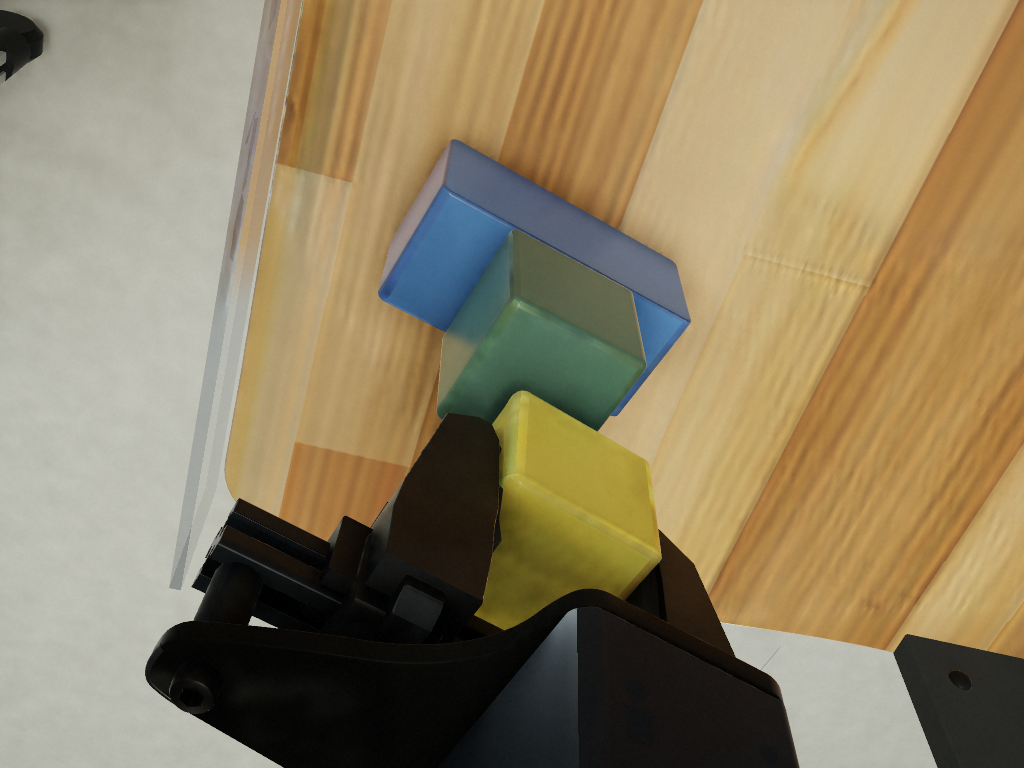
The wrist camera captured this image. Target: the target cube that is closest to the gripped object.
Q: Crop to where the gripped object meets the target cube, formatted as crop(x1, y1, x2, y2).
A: crop(340, 258, 850, 768)
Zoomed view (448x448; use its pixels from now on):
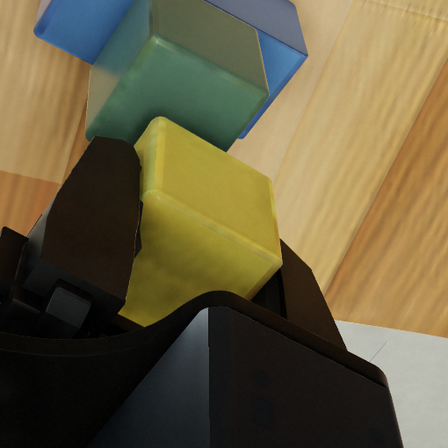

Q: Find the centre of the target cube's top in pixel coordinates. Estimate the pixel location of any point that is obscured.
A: (175, 119)

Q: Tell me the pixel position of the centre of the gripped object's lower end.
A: (177, 196)

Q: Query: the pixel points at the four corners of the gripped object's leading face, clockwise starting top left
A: (156, 109), (276, 179), (196, 274), (81, 212)

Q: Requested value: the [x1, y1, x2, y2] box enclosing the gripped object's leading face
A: [81, 109, 276, 274]

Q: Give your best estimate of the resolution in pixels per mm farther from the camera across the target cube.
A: 3.9

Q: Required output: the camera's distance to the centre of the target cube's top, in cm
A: 20.5 cm

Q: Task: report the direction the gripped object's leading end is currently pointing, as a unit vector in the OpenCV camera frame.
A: [0.04, -0.48, 0.88]

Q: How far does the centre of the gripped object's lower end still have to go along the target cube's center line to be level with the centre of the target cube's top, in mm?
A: 9.1 mm

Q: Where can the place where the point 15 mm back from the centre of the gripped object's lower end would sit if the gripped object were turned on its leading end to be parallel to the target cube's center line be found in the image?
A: (179, 242)

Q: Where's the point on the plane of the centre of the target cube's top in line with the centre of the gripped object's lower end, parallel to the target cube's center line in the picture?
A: (176, 170)

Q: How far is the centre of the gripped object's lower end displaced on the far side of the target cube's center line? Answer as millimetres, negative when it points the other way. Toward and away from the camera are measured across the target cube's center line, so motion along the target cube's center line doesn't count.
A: +13.6

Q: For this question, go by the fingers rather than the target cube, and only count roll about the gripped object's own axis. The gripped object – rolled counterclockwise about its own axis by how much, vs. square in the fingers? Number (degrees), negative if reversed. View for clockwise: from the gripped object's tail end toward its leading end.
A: -1.0

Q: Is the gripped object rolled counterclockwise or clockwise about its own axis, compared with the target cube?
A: Clockwise

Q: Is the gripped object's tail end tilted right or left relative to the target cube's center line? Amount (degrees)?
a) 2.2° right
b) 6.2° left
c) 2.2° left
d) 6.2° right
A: c

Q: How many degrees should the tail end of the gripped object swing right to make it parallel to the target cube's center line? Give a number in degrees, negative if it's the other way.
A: +2.2

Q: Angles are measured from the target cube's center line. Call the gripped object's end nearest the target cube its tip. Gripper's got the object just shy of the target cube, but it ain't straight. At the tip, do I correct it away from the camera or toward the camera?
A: Toward

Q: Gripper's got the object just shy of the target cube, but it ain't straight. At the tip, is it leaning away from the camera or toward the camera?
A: Away

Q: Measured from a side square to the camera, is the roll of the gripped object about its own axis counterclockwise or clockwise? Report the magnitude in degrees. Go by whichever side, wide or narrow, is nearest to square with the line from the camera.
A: 31.6° clockwise

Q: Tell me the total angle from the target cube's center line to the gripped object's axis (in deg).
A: 5.2
